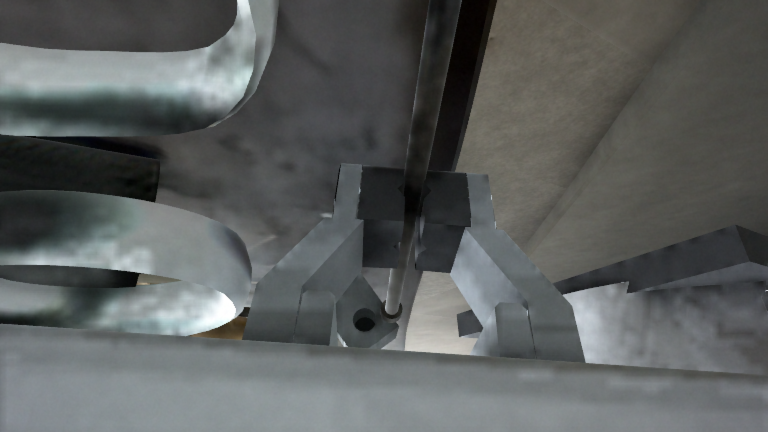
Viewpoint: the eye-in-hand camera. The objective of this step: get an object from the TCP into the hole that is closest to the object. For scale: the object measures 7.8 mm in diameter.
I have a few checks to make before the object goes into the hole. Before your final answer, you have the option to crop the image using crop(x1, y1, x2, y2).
crop(300, 220, 440, 360)
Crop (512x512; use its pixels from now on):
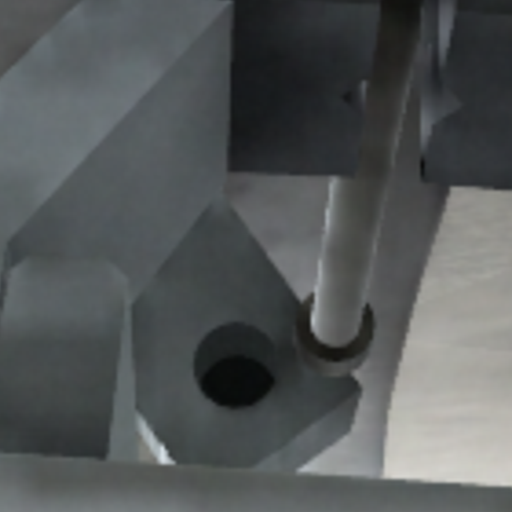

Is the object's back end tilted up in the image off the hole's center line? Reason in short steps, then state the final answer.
Leading end at (332, 339)
50 mm back along its center line: (374, 98)
If it were straight, that would be at (360, 187)
The difference has a component of 91.8 px up in the image
At about 12.77 px/mm, that's 91.8 / 12.77 = 7.2 mm
Its back end leans asin(7.2 / 50) = 8° that way, so its leading end points down in the image
Final answer: Yes

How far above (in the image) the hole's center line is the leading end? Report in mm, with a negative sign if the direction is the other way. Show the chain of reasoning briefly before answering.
Leading end at (332, 339), hole at (235, 364)
Gap along the axis ≈ 3.4 mm
Pushed straight in, it lands at (331, 346)
Its miss has a component of 19.0 px up in the image
Scale that way ≈ 9.8 px/mm
Offset = 19.0 / 9.8 = 1.9 mm
Final answer: 1.9

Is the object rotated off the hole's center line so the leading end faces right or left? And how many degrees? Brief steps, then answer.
Leading end at (332, 339)
50 mm back along its center line: (374, 98)
If it were straight, that would be at (360, 187)
The difference has a component of 16.1 px right
At about 13.44 px/mm, that's 16.1 / 13.44 = 1.2 mm
Its back end leans asin(1.2 / 50) = 1° that way, so its leading end points left
Final answer: Left, 1 degree

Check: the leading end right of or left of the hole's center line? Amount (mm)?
Right, 9.8 mm

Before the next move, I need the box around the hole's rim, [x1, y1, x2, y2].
[192, 321, 279, 408]

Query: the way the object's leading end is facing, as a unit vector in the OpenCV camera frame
[-0.05, 0.54, 0.84]
